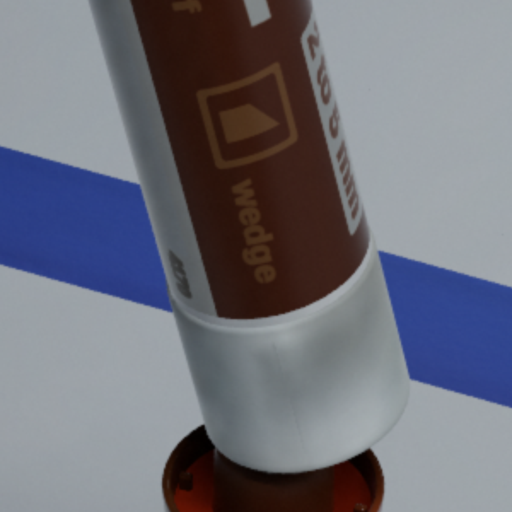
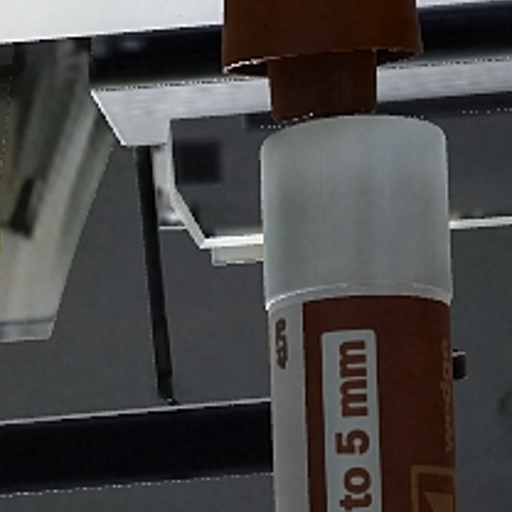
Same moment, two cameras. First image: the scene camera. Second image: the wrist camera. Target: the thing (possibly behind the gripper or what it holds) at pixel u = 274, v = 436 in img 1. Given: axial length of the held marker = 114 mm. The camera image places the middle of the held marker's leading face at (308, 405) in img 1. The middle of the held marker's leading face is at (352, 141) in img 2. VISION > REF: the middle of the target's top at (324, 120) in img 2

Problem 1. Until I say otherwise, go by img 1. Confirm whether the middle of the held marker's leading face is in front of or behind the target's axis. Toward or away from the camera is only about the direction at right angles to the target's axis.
Behind
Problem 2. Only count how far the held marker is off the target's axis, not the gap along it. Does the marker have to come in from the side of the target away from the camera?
Yes
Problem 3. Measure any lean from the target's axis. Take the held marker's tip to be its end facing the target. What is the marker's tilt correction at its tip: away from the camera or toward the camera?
The tip needs 3° away from the camera.
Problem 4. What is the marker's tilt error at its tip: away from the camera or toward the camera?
The tip is off by 3° toward the camera.
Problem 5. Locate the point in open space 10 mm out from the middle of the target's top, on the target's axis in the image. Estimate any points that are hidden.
(276, 348)
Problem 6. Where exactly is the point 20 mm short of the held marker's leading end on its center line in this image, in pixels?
(259, 223)
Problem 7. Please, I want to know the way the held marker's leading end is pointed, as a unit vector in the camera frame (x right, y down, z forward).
[0.16, 0.76, 0.63]
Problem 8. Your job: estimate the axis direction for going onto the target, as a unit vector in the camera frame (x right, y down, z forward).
[-0.07, 0.74, 0.67]
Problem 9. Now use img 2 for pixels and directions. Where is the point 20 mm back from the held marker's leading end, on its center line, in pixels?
(359, 345)
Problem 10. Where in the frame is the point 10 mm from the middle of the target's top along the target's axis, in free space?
(331, 226)
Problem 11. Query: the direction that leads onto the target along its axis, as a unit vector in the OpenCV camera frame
[-0.07, -0.99, -0.13]
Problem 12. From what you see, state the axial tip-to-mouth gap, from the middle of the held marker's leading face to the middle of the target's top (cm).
0.21 cm
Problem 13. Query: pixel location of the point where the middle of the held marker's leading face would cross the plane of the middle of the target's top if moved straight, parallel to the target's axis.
(351, 120)
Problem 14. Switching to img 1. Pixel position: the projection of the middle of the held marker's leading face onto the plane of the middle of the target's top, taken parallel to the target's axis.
(307, 422)
